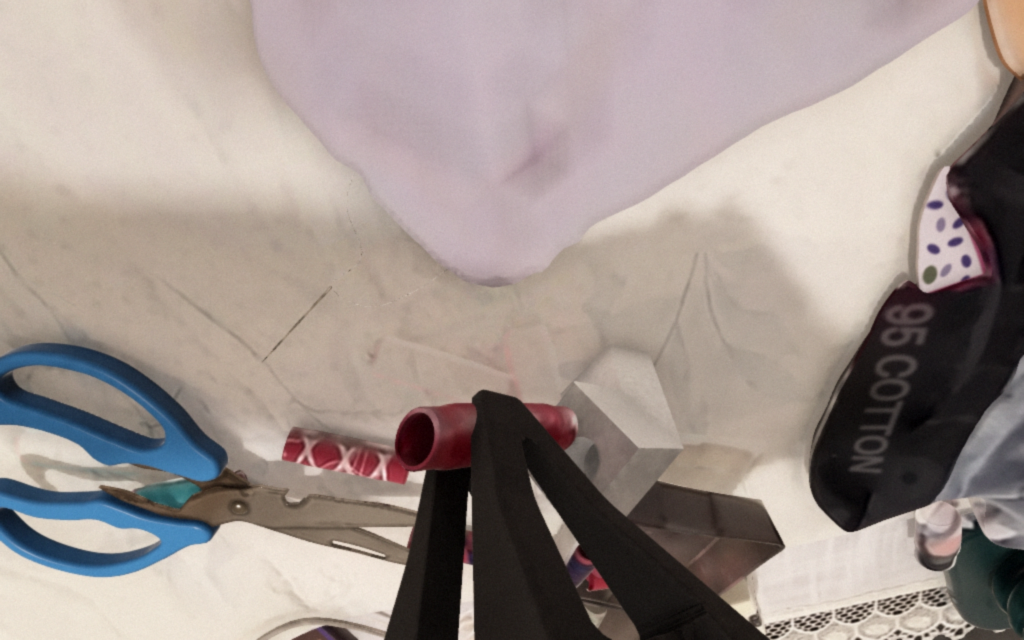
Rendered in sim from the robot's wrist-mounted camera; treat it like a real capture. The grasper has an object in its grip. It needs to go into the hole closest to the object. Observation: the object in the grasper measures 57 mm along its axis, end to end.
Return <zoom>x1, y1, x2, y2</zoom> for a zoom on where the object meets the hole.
<zoom>430, 300, 680, 550</zoom>
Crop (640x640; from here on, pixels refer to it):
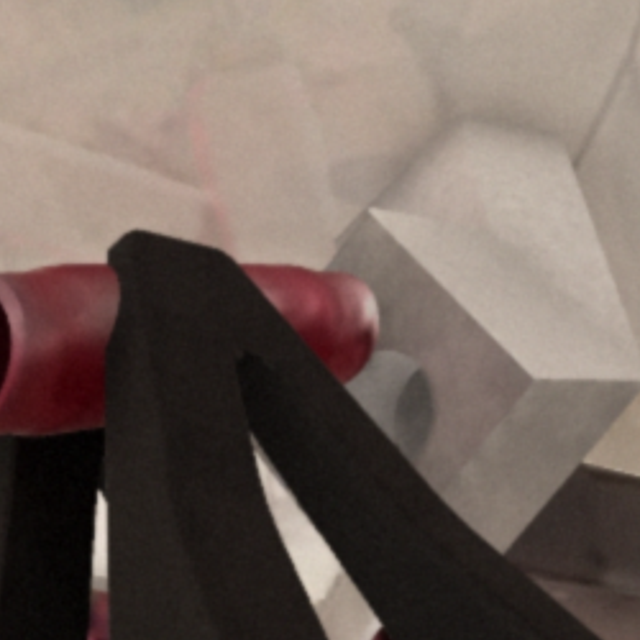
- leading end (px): [329, 330]
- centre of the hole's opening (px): [376, 416]
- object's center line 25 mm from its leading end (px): [198, 340]
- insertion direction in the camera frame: [0.62, 0.19, 0.76]
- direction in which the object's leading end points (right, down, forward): [0.61, 0.12, 0.78]
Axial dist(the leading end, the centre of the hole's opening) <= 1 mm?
no
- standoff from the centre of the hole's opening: 12.0 mm
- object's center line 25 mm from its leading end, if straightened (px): [194, 322]
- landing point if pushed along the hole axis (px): [383, 334]
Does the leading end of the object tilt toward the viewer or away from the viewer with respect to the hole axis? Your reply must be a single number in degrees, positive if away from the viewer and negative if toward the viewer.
1.0
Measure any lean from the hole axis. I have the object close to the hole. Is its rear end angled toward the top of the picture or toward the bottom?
Bottom
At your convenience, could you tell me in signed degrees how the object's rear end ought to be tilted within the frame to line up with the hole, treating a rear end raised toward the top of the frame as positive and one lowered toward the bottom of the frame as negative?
+4.0°
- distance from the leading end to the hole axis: 10.0 mm
